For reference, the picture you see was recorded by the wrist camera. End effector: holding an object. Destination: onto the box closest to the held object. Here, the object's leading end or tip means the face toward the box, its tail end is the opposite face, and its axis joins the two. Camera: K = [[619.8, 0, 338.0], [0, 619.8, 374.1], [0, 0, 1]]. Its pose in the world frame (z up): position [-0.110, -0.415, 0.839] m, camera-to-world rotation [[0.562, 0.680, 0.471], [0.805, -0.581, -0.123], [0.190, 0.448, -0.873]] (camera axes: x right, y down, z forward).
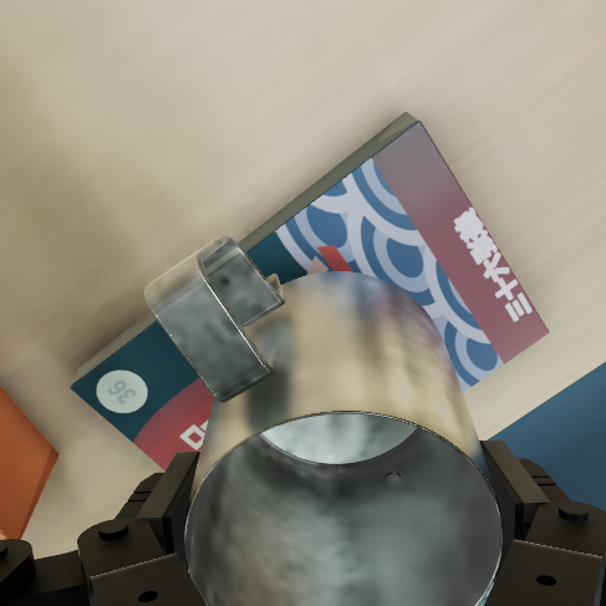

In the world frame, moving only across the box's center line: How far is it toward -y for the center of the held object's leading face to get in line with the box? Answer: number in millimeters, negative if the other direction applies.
4
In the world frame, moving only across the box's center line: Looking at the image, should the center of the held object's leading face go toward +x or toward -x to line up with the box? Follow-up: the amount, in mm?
+x, 6 mm
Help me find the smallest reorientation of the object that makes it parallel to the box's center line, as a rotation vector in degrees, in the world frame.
[-7, 8, 0]
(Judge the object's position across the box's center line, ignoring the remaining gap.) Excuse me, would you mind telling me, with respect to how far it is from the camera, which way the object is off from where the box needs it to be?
Too near the camera
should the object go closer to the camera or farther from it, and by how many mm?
farther from the camera, 7 mm
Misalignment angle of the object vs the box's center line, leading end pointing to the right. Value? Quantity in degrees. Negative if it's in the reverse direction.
9
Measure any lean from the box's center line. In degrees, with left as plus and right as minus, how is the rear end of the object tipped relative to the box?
+9°
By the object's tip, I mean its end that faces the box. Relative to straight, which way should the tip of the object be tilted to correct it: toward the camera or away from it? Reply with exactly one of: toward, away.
toward
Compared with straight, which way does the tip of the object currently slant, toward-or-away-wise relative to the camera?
Away from the camera
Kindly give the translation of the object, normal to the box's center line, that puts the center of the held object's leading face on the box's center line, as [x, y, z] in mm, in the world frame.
[5.8, -3.6, 0.0]
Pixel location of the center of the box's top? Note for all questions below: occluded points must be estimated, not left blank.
(323, 359)
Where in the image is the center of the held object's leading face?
(337, 376)
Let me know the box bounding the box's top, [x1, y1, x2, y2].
[67, 112, 550, 544]
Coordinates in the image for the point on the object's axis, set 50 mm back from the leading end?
(340, 464)
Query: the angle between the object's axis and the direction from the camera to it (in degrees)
25 degrees
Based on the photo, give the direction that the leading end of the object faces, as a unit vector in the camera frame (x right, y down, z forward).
[-0.02, -0.42, 0.91]
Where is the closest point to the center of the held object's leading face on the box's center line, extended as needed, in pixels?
(338, 395)
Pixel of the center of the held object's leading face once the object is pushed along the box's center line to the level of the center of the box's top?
(322, 341)
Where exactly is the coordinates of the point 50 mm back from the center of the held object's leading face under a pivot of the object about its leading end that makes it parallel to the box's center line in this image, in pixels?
(376, 470)
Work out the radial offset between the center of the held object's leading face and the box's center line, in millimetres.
7 mm
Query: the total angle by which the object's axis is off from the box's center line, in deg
10 degrees
